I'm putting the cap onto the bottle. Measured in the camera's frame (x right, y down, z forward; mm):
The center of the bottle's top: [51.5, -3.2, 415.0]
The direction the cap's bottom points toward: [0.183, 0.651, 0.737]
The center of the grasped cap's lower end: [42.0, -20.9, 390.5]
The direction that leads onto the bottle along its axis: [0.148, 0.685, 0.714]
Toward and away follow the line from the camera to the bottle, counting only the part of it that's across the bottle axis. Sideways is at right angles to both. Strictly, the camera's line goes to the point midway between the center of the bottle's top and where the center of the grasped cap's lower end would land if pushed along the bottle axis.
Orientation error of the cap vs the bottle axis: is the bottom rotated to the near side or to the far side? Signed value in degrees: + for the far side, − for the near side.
+2
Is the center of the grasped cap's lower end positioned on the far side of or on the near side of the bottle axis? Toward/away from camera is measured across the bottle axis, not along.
near side
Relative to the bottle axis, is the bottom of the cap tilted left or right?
right
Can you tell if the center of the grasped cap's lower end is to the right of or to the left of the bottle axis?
left
